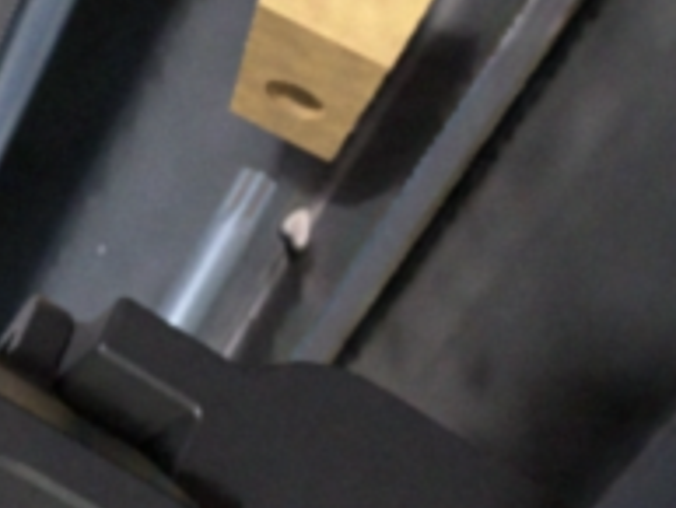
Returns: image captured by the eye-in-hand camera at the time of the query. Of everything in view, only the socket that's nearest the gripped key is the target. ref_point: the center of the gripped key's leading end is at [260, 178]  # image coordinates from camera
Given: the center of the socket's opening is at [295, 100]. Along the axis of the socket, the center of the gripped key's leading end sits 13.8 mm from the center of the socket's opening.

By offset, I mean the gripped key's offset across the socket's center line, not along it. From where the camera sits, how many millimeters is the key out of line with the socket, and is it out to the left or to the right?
1.6 mm, to the right
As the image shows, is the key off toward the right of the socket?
Yes
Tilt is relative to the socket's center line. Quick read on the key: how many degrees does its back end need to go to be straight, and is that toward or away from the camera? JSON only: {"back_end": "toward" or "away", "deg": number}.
{"back_end": "away", "deg": 5}
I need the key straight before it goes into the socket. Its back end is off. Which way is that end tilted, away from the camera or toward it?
Toward the camera.
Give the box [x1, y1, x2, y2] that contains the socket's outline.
[265, 80, 326, 119]
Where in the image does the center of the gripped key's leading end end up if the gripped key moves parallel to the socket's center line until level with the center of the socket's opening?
[299, 110]
